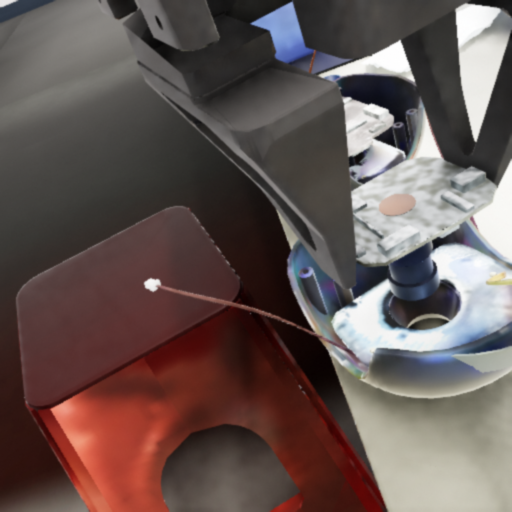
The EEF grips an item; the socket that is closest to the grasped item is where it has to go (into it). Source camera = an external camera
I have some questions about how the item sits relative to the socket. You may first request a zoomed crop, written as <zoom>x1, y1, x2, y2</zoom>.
<zoom>282, 150, 512, 380</zoom>
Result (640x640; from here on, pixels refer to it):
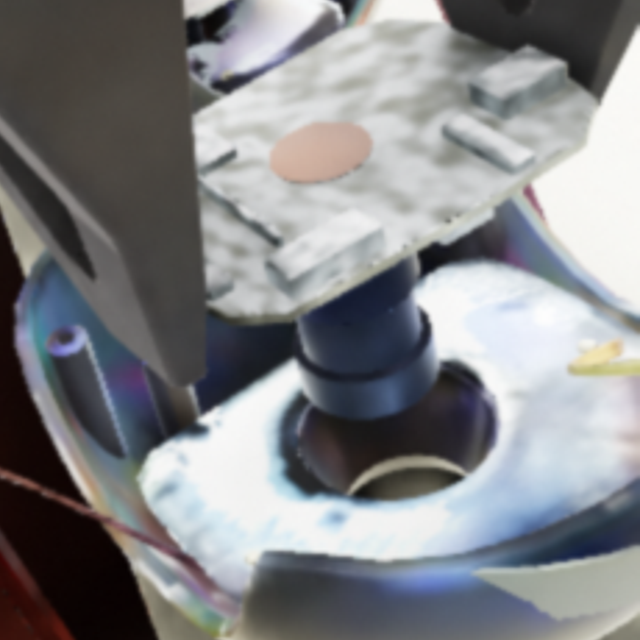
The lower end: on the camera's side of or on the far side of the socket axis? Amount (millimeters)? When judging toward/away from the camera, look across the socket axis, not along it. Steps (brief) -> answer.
Lower end at [369, 374], socket at [396, 425]
Gap along the axis ≈ 6.2 mm
Pushed straight in, it lands at [377, 410]
Its miss has a component of 17.7 px away from the camera
Scale that way ≈ 5.83 px/mm
Offset = 17.7 / 5.83 = 3.0 mm
So: far side, 3.0 mm
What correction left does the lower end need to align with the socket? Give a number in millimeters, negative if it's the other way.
-1.8
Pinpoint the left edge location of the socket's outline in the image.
[296, 442]
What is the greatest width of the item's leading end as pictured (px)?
138 px
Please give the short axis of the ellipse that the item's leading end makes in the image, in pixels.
90 px
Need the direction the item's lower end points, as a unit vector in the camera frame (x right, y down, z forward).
[0.32, 0.75, 0.57]
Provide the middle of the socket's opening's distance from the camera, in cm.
20.1 cm
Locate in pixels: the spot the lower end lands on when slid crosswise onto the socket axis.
[388, 389]
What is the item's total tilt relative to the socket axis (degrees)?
1°
